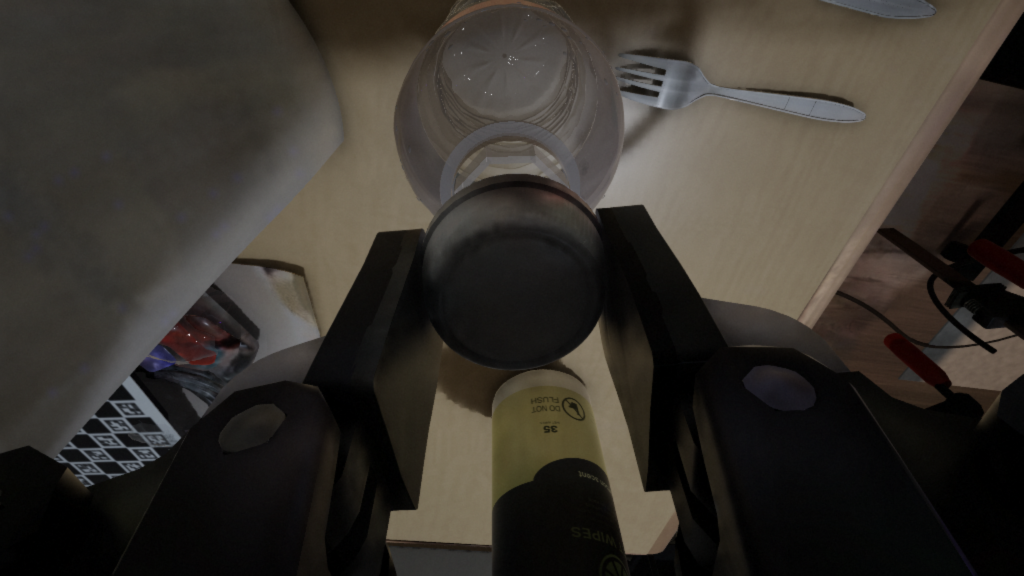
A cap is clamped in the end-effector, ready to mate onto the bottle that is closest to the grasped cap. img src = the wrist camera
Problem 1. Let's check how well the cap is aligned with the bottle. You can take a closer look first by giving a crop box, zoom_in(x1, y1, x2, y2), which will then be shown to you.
zoom_in(270, 50, 650, 430)
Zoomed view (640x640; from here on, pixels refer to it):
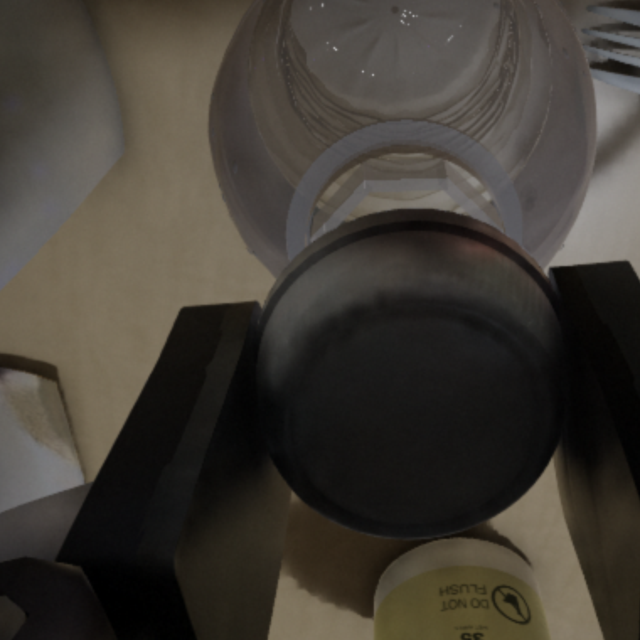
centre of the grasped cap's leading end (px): x=410, y=360
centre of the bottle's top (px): x=407, y=271
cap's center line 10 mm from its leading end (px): x=414, y=419
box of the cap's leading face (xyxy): [255, 207, 564, 484]
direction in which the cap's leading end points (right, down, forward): [-0.04, -0.54, 0.84]
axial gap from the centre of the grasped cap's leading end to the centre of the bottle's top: 24.4 mm
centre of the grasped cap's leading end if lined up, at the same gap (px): x=415, y=380
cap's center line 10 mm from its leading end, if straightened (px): x=413, y=422
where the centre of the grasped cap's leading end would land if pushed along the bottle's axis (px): x=403, y=254

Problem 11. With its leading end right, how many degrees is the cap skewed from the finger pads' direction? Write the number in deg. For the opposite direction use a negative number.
-1

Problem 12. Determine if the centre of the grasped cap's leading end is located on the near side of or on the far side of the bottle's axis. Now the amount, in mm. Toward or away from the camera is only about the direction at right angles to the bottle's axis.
2.3 mm to the near side

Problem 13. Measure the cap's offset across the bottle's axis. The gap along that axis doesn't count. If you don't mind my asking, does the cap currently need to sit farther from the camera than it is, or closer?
farther

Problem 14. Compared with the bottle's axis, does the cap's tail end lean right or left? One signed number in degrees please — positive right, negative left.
1
